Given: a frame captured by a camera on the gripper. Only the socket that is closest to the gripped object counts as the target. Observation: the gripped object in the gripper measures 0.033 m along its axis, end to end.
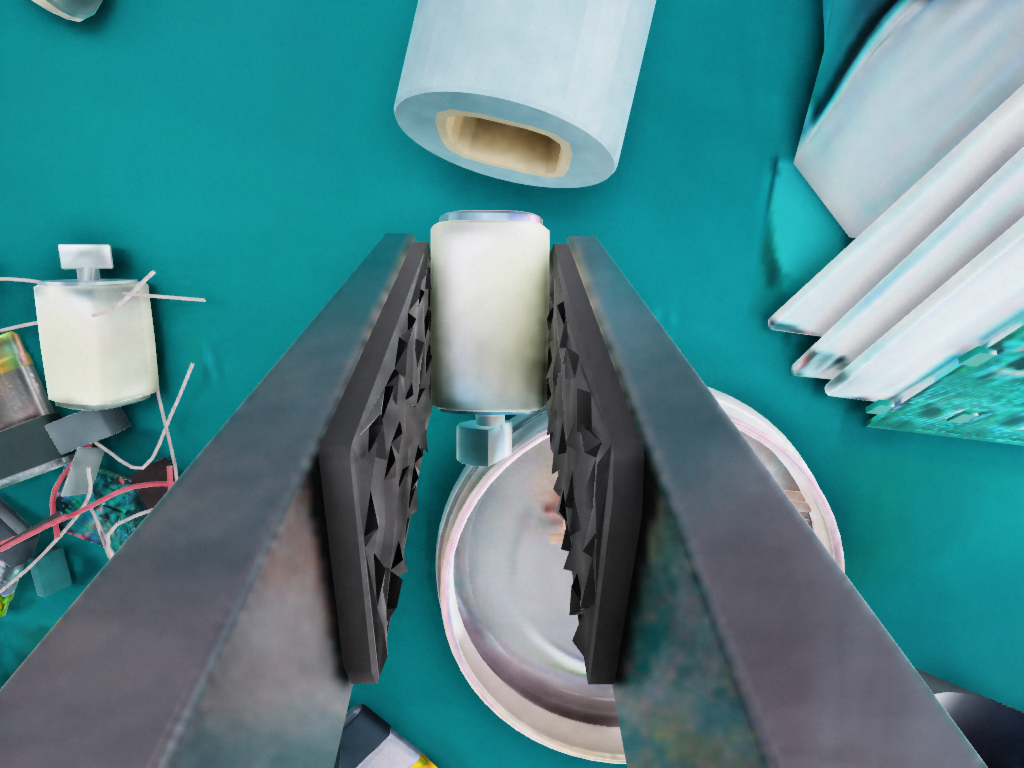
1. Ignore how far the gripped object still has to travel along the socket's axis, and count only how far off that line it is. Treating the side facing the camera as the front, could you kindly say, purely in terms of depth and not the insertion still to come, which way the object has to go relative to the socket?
Toward the back
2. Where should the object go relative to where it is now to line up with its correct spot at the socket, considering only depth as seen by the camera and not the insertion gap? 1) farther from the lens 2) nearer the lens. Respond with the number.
1
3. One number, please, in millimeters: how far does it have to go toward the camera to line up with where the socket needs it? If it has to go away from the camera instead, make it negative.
-8 mm
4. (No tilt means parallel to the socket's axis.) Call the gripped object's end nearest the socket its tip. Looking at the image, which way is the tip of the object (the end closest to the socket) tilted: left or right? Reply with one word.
left
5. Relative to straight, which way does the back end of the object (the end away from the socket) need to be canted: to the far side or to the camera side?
Camera side
